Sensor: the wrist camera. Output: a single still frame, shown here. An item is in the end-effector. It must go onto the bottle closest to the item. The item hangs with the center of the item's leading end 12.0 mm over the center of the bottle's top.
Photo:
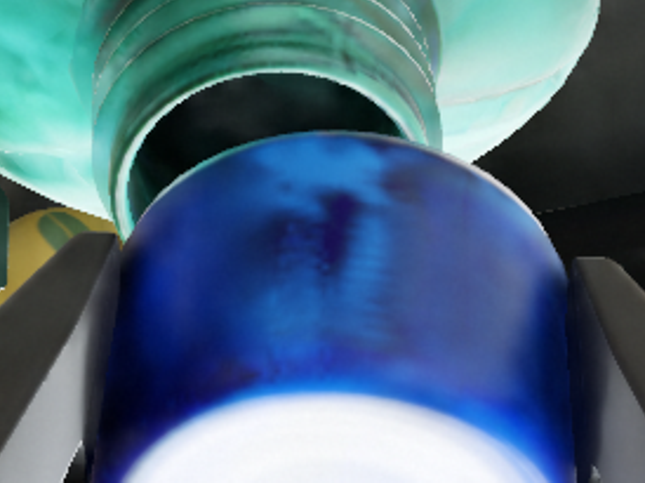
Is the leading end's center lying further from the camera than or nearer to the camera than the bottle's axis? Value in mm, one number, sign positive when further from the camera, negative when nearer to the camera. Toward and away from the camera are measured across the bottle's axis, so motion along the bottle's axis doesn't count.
1
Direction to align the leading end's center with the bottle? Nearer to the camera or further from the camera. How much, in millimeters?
1 mm nearer
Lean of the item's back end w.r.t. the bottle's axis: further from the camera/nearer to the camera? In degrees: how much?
2.7° further
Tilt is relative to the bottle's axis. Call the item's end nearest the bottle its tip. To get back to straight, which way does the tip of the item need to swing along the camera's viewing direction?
Away from the camera
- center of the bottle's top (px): (272, 194)
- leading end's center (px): (340, 298)
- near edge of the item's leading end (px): (321, 125)
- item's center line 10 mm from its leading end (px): (336, 408)
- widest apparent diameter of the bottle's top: 328 px
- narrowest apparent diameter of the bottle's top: 255 px
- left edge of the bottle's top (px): (109, 215)
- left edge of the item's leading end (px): (117, 303)
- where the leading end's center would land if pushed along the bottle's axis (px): (326, 193)
